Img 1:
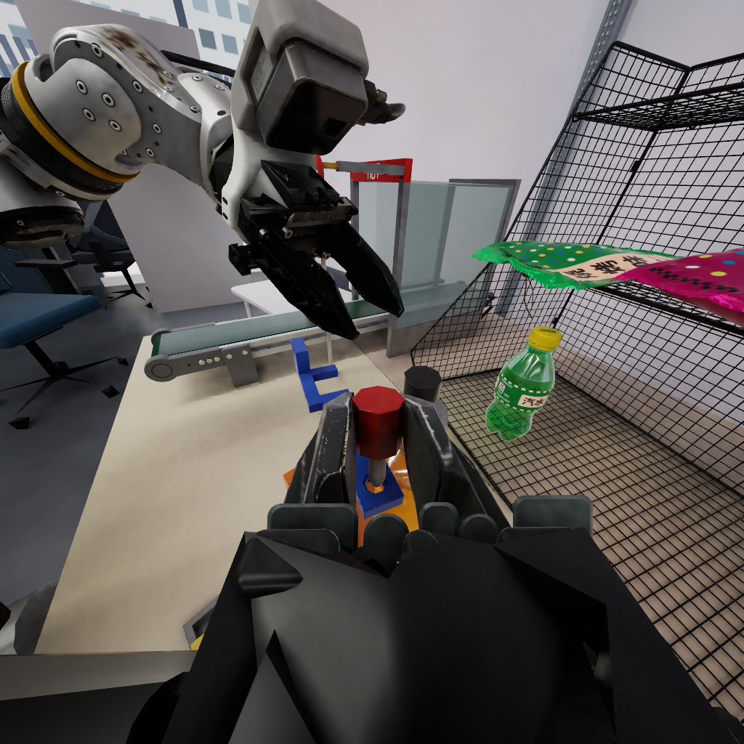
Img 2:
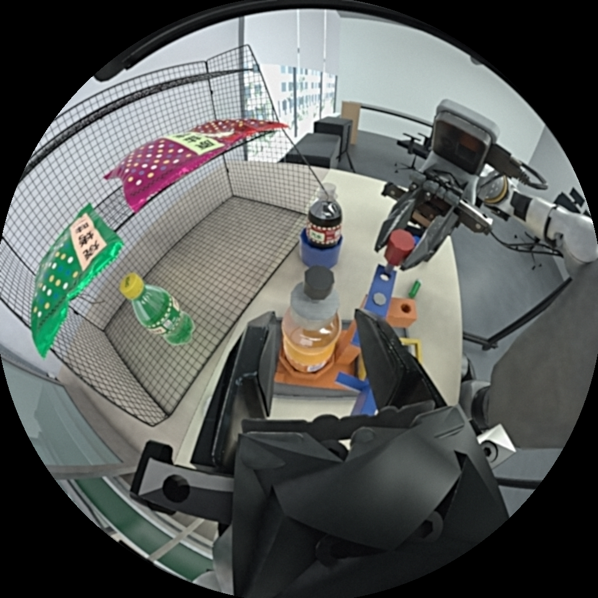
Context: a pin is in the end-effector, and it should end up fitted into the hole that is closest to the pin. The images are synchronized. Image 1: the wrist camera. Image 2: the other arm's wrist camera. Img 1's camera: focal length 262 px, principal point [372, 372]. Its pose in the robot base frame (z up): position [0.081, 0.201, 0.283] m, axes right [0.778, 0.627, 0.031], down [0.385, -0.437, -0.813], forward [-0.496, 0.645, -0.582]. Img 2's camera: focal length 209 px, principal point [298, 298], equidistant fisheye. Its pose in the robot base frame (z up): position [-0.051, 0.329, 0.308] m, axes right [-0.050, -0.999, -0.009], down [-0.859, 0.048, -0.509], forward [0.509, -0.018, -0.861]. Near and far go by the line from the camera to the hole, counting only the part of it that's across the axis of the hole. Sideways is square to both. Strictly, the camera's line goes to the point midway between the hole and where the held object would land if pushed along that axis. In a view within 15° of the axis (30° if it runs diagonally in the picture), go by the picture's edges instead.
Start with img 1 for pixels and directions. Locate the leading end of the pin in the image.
[376, 483]

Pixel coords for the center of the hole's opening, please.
[375, 482]

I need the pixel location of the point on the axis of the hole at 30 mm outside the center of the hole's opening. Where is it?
[378, 435]

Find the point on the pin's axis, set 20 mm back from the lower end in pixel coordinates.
[377, 446]

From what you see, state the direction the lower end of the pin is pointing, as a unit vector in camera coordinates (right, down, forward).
[-0.01, 0.90, 0.44]

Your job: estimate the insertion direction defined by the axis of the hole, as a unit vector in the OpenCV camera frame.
[-0.03, 0.81, 0.58]

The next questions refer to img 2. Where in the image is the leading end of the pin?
[387, 271]

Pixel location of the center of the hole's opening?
[385, 275]

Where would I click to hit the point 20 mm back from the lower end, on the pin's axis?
[394, 257]

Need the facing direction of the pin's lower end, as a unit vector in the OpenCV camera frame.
[0.11, 0.39, 0.91]

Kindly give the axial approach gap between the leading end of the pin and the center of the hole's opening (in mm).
2.7

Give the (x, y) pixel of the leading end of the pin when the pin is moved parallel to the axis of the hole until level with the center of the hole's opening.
[386, 273]

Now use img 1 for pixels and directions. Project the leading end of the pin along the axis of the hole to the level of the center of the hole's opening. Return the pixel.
[376, 487]

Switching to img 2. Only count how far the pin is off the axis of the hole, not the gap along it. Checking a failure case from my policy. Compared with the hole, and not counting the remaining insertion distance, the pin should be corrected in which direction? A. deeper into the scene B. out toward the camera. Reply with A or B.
B

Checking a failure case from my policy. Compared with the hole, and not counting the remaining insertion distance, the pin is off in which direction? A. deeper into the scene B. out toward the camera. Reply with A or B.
A

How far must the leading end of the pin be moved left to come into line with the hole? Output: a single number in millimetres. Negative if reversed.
0.0

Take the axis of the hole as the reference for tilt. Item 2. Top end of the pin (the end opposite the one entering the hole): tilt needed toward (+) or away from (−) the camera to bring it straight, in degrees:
-9°

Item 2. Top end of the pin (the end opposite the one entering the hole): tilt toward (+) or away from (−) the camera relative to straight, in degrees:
9°

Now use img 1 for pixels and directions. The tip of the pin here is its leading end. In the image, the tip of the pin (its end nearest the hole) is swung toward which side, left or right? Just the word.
right

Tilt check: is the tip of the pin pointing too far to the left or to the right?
right

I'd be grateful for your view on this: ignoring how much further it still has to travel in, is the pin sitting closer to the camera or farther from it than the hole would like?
closer

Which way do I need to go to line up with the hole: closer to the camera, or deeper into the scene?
Deeper into the scene.
